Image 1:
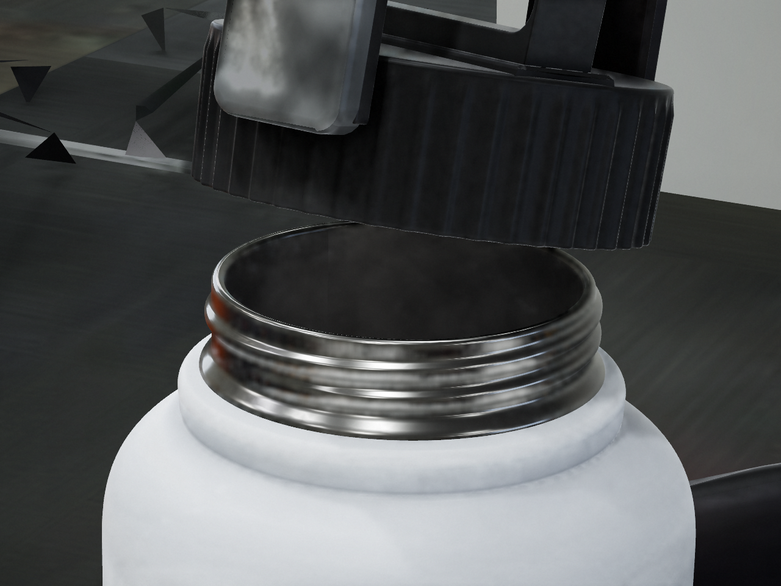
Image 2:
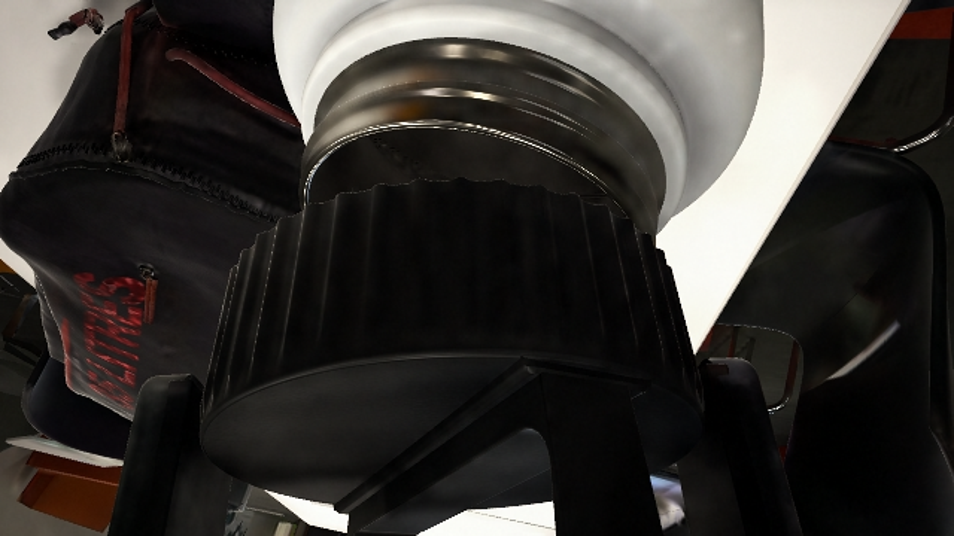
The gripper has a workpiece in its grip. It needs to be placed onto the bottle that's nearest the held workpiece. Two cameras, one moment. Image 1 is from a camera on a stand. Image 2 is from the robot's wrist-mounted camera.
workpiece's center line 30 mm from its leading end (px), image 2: (458, 507)
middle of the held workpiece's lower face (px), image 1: (420, 209)
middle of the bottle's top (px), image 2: (468, 246)
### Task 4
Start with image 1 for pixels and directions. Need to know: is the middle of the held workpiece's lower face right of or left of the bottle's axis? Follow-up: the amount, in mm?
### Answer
right, 2.2 mm
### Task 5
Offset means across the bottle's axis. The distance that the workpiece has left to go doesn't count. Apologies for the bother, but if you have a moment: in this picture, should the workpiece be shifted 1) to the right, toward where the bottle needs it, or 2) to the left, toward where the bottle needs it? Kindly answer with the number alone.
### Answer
2
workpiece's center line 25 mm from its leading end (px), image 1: (446, 41)
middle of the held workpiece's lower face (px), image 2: (453, 312)
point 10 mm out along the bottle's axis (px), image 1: (405, 211)
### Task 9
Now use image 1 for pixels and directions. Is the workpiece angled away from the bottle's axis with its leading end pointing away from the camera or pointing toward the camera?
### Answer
toward
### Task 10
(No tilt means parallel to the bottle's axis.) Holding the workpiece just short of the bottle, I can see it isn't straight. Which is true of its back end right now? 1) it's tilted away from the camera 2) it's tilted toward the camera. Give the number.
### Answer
1
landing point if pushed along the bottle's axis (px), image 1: (418, 279)
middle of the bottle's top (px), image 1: (403, 275)
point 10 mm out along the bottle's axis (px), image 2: (455, 299)
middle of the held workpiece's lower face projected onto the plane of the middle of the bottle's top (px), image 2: (467, 255)
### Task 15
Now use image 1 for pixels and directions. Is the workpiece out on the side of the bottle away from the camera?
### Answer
No
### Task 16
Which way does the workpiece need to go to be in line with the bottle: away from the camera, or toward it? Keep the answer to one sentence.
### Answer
It needs to go away from the camera.
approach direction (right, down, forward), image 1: [-0.02, 0.94, 0.33]
